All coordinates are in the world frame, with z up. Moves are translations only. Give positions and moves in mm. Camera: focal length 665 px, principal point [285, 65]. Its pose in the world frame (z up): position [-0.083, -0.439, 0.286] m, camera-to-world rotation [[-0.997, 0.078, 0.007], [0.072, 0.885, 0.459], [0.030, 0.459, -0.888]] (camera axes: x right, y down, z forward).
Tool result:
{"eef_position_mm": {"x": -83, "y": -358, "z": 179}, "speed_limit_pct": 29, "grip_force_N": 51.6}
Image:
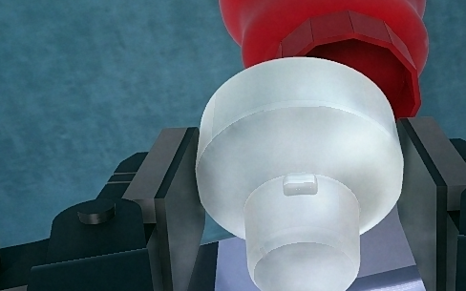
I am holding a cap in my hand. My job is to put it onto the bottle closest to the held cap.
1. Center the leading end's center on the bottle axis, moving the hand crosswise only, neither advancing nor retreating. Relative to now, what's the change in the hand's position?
{"x": -12, "y": 2, "z": 0}
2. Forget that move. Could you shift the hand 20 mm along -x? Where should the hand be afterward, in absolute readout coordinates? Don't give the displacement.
{"x": -103, "y": -358, "z": 179}
